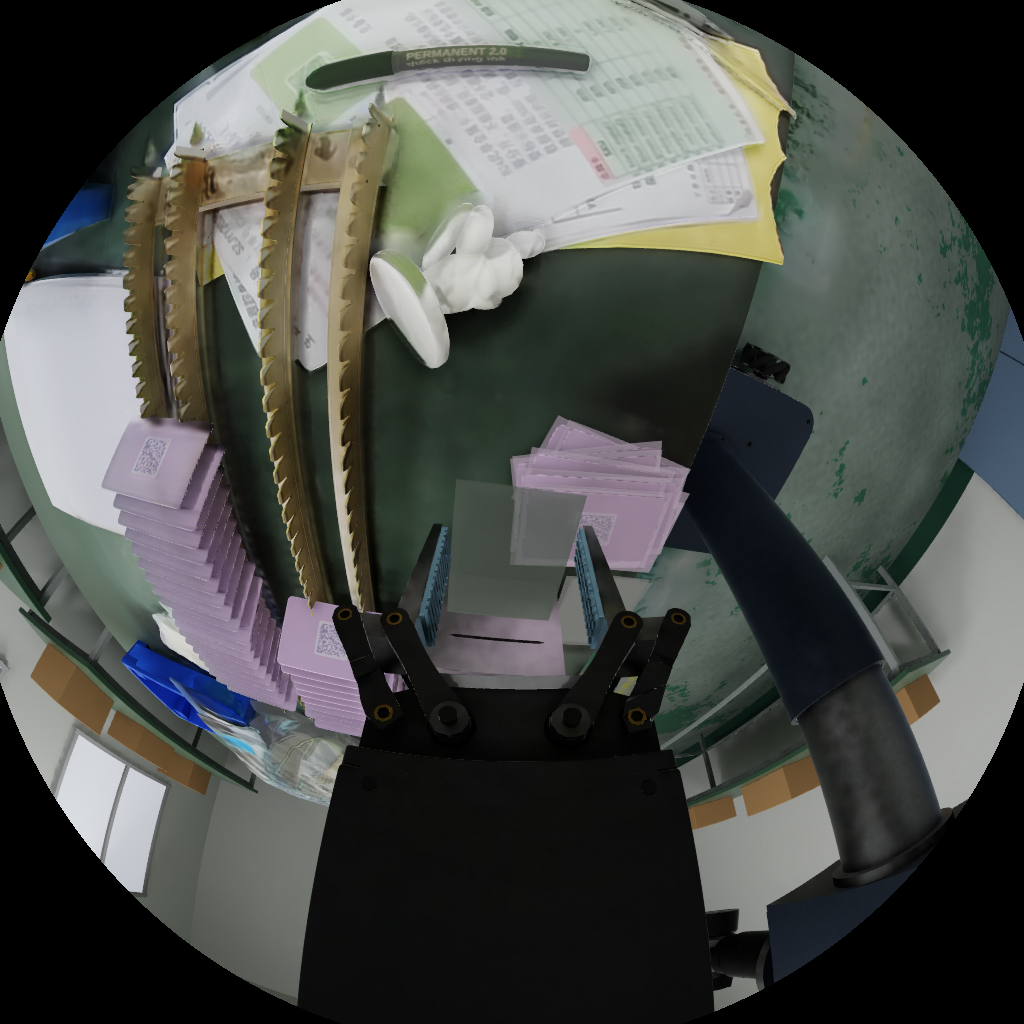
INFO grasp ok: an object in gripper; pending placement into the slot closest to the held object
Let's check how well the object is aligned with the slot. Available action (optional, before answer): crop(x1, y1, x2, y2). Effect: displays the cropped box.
crop(380, 450, 620, 690)
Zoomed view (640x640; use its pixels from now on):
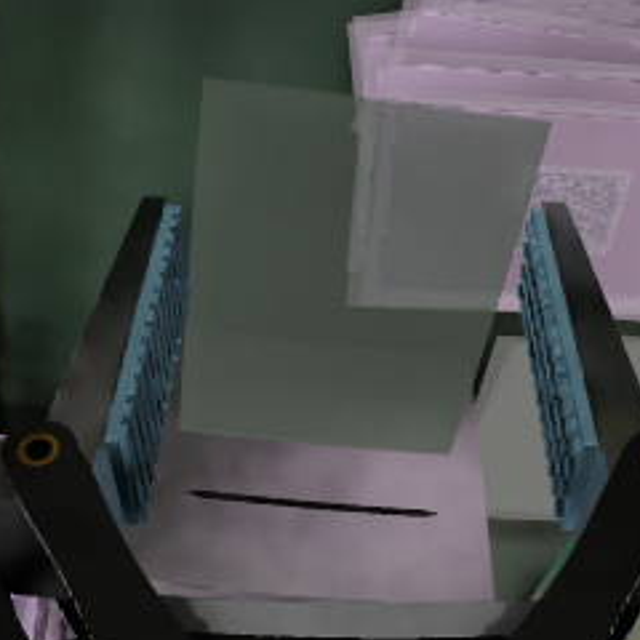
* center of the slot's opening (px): [313, 505]
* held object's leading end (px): [315, 444]
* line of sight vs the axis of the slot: 34.2°
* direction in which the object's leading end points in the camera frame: [-0.15, 0.84, 0.52]
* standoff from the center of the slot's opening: 25 mm
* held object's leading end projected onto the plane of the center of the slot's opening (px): [304, 503]
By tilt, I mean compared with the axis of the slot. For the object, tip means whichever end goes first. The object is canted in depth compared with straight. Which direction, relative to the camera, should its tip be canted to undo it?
Away from the camera
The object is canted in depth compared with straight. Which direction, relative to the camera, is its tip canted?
Toward the camera
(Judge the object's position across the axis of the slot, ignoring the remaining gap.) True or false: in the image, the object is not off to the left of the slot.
False
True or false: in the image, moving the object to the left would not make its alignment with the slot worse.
False
